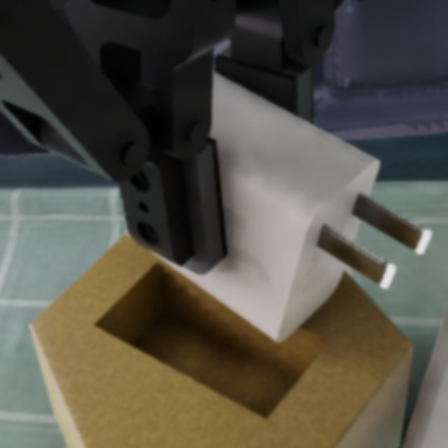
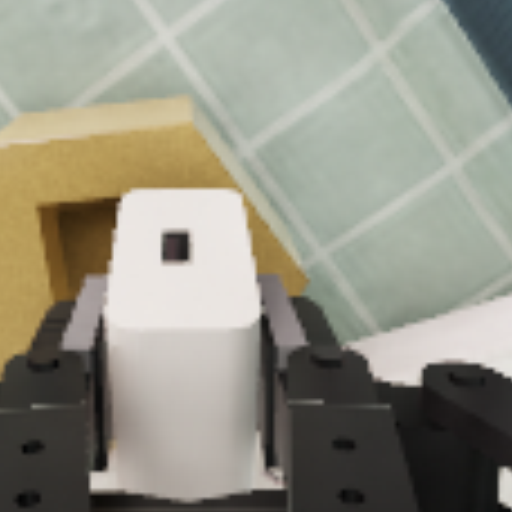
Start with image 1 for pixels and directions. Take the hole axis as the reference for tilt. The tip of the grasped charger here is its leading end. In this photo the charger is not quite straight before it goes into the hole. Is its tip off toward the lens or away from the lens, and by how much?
Away from the lens, 7°
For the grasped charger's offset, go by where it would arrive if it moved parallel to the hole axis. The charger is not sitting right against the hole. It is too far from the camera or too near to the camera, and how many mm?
Too far from the camera, by 17.5 mm.
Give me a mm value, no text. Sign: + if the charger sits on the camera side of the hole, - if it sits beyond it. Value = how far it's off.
-17.5
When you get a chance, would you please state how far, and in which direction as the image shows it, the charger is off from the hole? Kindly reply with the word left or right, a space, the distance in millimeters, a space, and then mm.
right 6.6 mm
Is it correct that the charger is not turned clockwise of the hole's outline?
No
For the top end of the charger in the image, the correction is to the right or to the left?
left
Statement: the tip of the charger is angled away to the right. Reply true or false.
false
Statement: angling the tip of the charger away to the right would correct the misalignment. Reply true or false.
true
